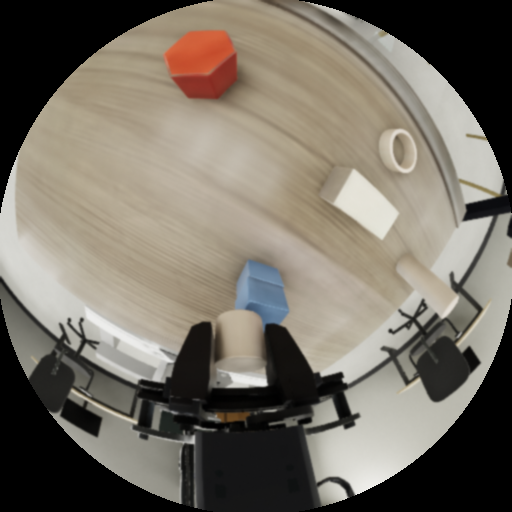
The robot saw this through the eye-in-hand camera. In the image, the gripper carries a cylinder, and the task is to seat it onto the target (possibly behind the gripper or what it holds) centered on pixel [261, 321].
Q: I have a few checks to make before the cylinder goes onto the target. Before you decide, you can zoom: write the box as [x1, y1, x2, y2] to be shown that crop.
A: [170, 240, 320, 390]
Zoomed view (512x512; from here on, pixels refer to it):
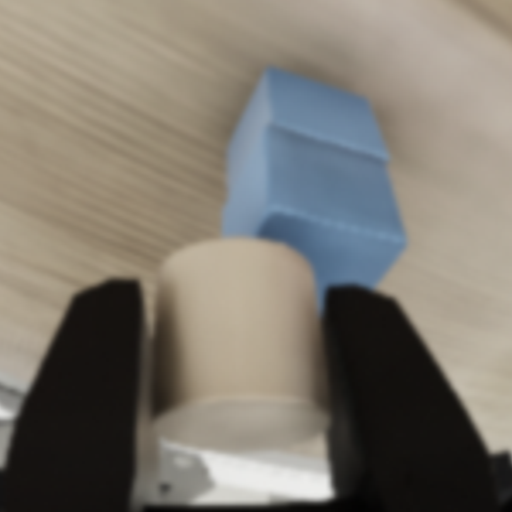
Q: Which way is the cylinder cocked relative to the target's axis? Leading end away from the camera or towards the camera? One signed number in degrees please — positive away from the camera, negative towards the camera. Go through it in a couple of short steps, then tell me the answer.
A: If it were straight, the cylinder would be seen about 50° from end-on
It's seen about 58° from end-on
Its tail end leans 58 - 50 = 8° away from the camera, so its leading end points towards the camera
=> -8
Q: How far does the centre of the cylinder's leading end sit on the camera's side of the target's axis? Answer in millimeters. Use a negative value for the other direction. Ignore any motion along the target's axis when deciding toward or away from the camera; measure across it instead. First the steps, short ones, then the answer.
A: Leading end at (235, 279), target at (311, 276)
Gap along the axis ≈ 4.6 mm
Pushed straight on, it lands at (235, 261)
Its miss has a component of 20.3 px towards the camera
Scale that way ≈ 3.35 px/mm
Offset = 20.3 / 3.35 = 6.1 mm
=> +6.1
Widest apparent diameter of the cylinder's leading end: 157 px
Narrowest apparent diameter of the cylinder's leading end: 81 px
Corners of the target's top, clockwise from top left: (269, 209), (412, 245), (345, 329), (215, 302)
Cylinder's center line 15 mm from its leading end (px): (238, 352)
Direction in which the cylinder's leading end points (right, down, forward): [-0.09, -0.60, 0.79]
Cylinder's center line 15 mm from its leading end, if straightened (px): (235, 346)
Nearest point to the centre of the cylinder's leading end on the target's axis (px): (313, 294)
